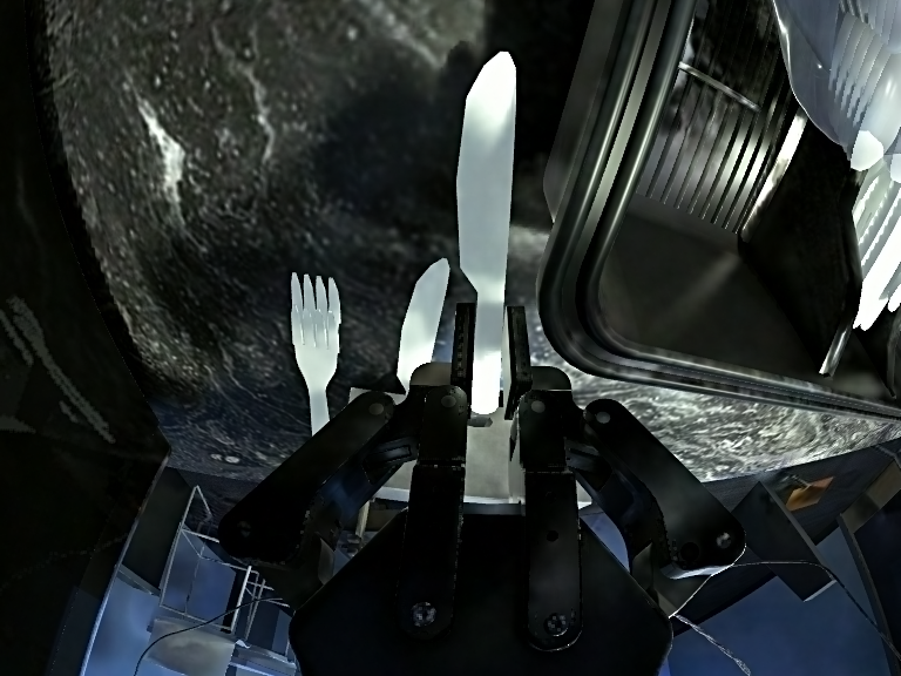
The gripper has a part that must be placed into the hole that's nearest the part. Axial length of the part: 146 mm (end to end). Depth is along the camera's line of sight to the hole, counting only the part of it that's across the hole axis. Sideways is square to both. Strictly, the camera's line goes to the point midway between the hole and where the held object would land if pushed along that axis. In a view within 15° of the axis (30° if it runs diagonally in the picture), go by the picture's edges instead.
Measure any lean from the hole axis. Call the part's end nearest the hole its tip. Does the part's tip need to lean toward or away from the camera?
It needs to lean away from the camera.

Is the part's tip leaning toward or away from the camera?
It's leaning toward the camera.

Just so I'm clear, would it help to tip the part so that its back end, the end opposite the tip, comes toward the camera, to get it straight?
Yes

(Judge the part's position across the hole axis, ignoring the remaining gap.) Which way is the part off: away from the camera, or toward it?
away

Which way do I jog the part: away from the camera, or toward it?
toward

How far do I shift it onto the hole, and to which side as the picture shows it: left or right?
1.5 mm to the left

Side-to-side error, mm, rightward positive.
1.5 mm

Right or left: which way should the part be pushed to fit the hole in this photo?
It should be pushed to the left.

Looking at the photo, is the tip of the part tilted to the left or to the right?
To the right.

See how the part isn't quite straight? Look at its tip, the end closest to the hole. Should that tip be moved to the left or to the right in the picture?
Left

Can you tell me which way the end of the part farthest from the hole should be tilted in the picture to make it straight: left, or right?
Right
